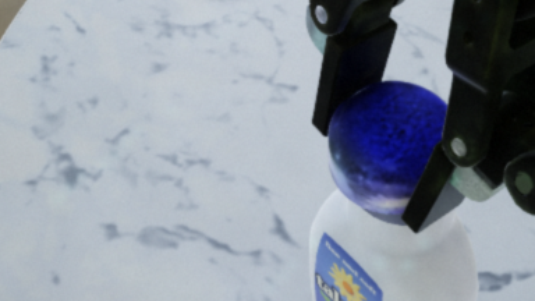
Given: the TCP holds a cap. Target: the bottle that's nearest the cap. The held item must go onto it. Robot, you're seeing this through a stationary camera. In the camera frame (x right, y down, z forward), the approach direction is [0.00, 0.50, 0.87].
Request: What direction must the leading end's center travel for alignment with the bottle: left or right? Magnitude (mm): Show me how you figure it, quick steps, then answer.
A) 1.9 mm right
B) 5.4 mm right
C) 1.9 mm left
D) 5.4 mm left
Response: Leading end at (390, 159), bottle at (404, 178)
Gap along the axis ≈ 4.0 mm
Pushed straight on, it lands at (389, 167)
Its miss has a component of 16.6 px left
Scale that way ≈ 3.09 px/mm
Offset = 16.6 / 3.09 = 5.4 mm
Final answer: B

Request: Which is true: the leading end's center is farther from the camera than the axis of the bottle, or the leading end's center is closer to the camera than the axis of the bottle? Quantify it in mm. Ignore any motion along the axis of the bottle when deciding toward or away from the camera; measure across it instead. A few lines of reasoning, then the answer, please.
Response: Leading end at (390, 159), bottle at (404, 178)
Gap along the axis ≈ 4.0 mm
Pushed straight on, it lands at (389, 167)
Its miss has a component of 9.9 px farther from the camera
Scale that way ≈ 2.43 px/mm
Offset = 9.9 / 2.43 = 4.1 mm
Final answer: 4.1 mm farther

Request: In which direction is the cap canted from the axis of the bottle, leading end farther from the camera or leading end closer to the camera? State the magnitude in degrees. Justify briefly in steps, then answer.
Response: If it were straight, the cap would be seen about 40° from end-on
It's seen about 31° from end-on
Its top leans 40 - 31 = 9° closer to the camera, so its leading end points farther from the camera
Final answer: 9° farther

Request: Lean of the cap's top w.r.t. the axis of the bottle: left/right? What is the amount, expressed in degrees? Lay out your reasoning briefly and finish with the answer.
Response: Leading end at (390, 159)
10 mm back along its center line: (393, 142)
If it were straight, that would be at (393, 138)
The difference has a component of 0.8 px right
At about 3.28 px/mm, that's 0.8 / 3.28 = 0.2 mm
Its top leans asin(0.2 / 10) = 1° that way, so its leading end points left
Final answer: 1° right

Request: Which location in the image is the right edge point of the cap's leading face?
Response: (453, 167)

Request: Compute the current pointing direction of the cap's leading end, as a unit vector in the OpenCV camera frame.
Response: [0.00, 0.36, 0.93]

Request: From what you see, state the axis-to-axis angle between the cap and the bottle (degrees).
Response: 9
